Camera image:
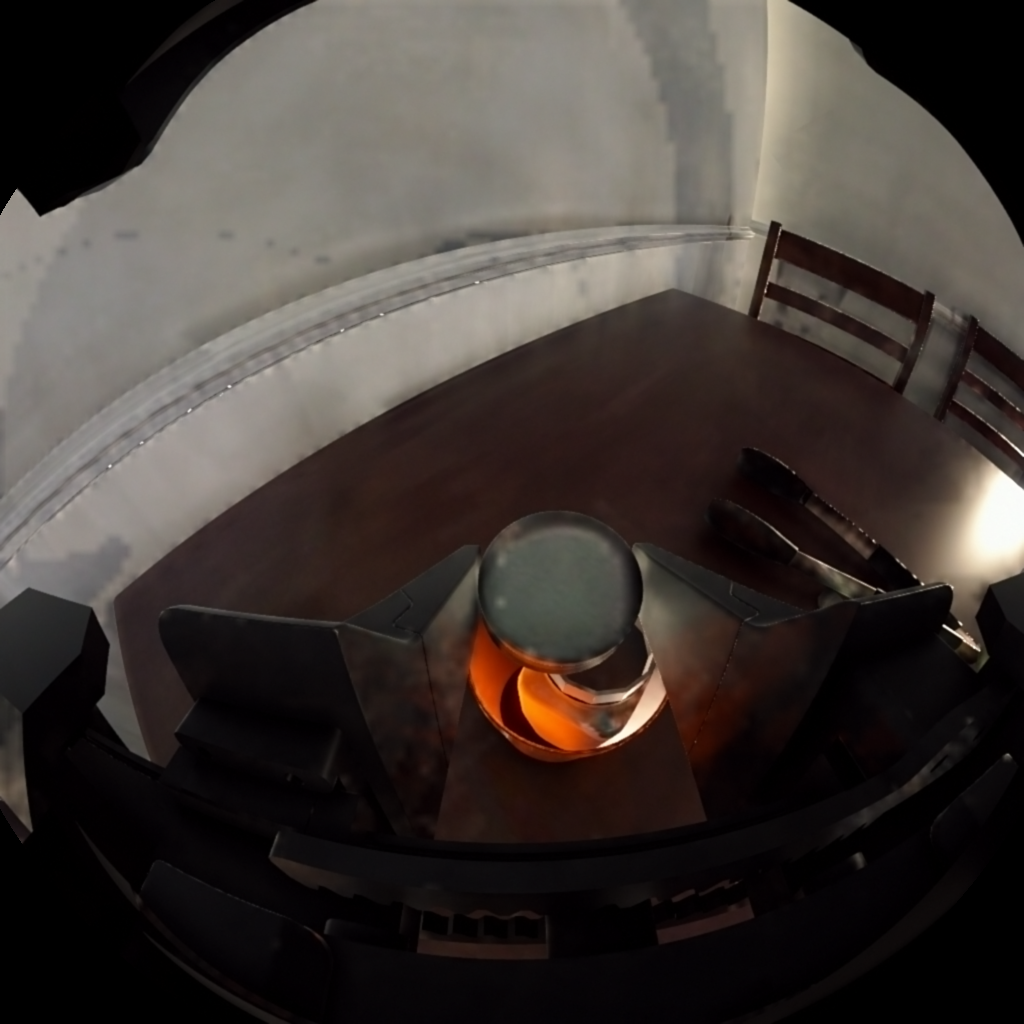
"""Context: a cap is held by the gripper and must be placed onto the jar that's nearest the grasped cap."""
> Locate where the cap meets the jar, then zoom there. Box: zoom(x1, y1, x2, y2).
zoom(370, 420, 760, 810)
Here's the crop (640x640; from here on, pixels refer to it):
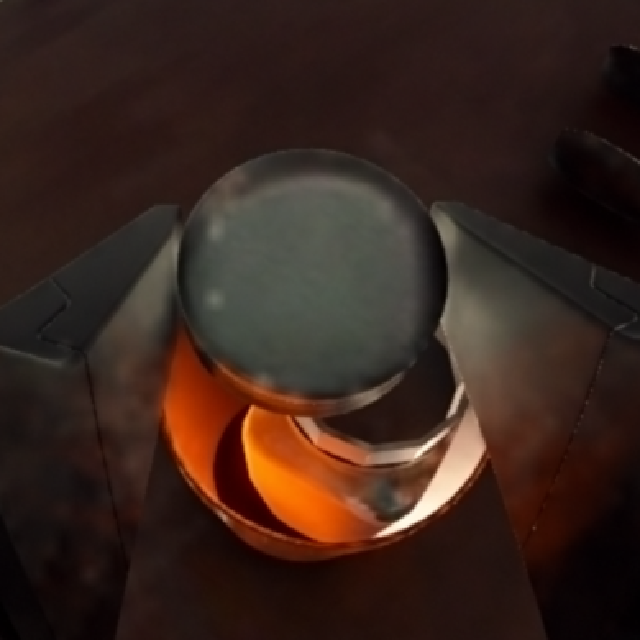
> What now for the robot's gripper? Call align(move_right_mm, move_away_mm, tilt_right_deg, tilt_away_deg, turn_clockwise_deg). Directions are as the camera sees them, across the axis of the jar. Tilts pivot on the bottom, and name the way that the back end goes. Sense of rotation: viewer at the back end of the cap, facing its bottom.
align(15.8, -0.5, -3, 8, 0)
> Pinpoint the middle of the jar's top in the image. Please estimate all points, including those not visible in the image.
(382, 360)
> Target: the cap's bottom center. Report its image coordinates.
(307, 293)
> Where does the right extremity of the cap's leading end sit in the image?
(428, 327)
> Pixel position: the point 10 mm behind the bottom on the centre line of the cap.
(313, 269)
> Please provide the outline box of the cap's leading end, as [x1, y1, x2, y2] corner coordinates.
[180, 184, 430, 418]
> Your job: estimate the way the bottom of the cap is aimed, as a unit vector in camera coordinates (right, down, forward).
[0.00, 0.56, 0.83]
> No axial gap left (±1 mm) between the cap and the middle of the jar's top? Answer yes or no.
no
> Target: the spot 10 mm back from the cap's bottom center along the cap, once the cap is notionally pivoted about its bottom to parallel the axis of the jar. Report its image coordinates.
(312, 261)
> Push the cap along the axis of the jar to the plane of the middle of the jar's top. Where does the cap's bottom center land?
(300, 336)
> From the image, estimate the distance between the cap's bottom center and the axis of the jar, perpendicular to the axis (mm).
15.9 mm
